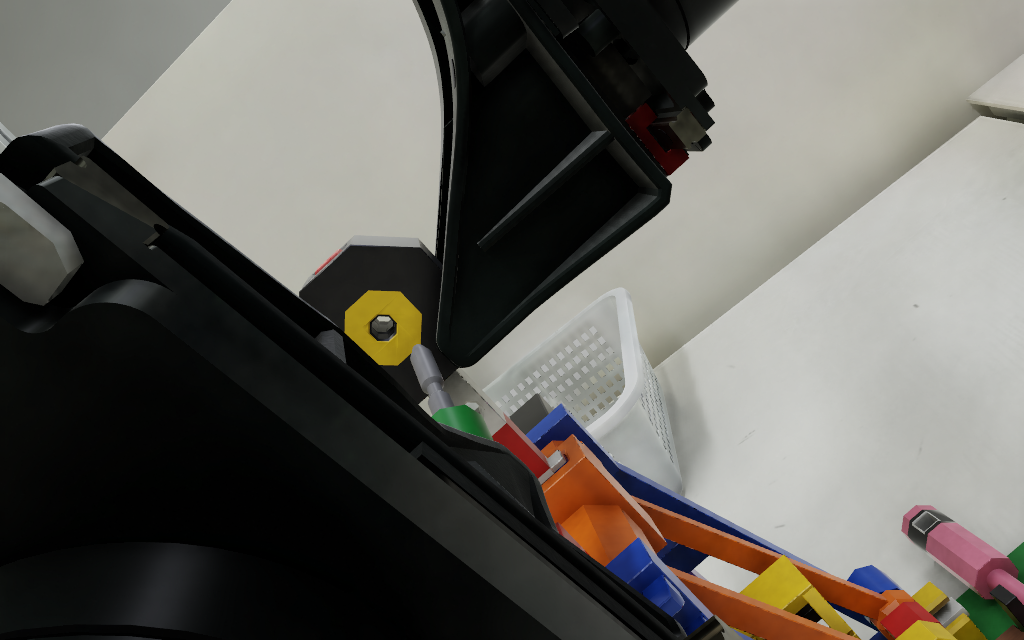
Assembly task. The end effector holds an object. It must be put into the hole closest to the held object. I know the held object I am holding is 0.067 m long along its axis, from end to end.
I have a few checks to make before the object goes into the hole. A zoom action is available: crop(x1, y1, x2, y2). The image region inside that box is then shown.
crop(320, 280, 470, 430)
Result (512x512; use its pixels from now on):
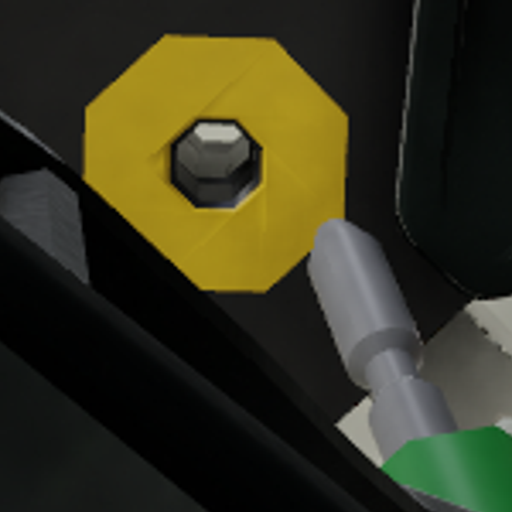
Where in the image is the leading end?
(333, 232)
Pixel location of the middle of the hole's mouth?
(216, 164)
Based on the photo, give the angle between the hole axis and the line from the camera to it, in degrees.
12
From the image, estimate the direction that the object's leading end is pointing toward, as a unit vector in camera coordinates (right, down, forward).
[-0.33, -0.56, 0.76]
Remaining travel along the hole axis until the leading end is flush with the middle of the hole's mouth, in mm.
Can't tell exactly from nearly end-on: probably 11 to 37 mm. A side view would help.
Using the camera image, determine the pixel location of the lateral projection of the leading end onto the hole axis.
(214, 215)
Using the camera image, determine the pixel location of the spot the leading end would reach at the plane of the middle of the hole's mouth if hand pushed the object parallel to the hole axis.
(325, 179)
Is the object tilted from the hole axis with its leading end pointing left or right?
left
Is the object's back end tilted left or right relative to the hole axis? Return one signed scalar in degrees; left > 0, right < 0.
-12
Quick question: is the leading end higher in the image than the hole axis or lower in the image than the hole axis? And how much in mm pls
1.6 mm lower
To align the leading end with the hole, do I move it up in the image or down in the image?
up
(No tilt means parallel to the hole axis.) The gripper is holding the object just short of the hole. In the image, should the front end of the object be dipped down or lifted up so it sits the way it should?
down
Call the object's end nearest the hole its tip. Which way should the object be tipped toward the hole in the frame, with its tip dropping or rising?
dropping
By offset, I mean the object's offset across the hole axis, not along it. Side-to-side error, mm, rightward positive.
9.2 mm
